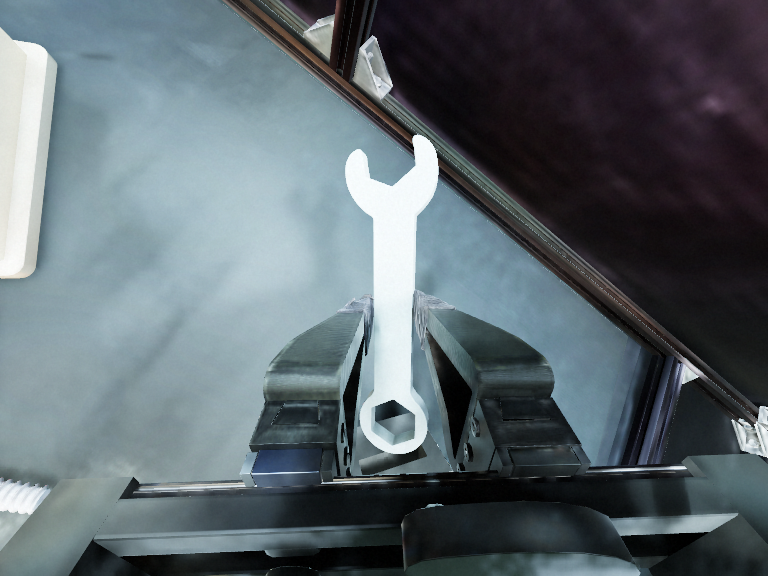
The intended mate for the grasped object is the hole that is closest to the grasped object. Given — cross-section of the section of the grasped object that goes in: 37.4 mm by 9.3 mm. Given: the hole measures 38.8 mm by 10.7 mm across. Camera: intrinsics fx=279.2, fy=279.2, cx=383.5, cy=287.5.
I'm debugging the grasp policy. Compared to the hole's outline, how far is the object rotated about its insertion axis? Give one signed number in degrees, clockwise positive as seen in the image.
32.5°

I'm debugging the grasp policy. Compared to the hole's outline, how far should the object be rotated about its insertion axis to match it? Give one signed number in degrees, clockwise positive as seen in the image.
-32.5°

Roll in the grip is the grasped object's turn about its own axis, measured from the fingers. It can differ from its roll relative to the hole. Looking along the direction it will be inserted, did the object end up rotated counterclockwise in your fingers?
No

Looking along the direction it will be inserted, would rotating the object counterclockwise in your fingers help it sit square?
Yes

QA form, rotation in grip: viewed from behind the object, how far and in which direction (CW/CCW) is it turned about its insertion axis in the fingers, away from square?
14.6° CW

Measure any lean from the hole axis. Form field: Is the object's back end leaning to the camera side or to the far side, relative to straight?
The back end leans 11.0° to the far side.

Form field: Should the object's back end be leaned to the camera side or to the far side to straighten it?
The back end should be leaned 11.0° to the camera side.

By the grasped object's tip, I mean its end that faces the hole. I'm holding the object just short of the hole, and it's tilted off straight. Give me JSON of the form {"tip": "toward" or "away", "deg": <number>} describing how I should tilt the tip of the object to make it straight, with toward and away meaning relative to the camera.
{"tip": "away", "deg": 11.0}
